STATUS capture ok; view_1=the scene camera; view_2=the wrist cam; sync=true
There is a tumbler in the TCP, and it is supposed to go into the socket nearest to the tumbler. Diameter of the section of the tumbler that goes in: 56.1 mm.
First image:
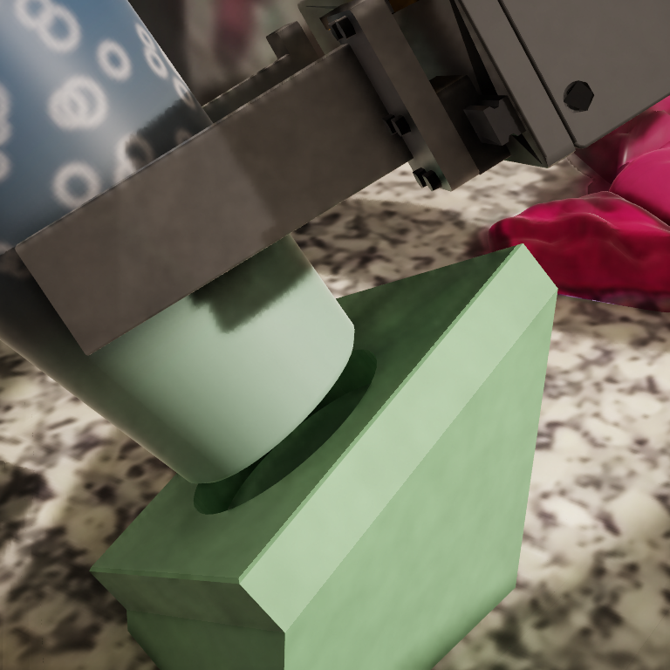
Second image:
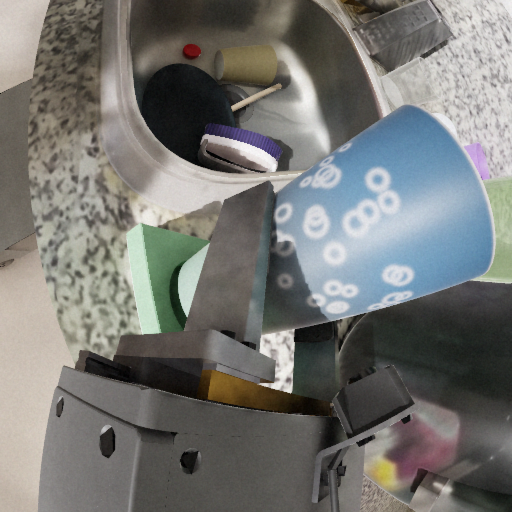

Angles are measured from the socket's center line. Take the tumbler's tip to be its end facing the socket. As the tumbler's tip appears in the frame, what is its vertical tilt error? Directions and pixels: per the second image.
Tip tilted down
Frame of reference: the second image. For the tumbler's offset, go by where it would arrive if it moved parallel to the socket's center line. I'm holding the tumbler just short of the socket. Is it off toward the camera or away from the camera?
It's off toward the camera.
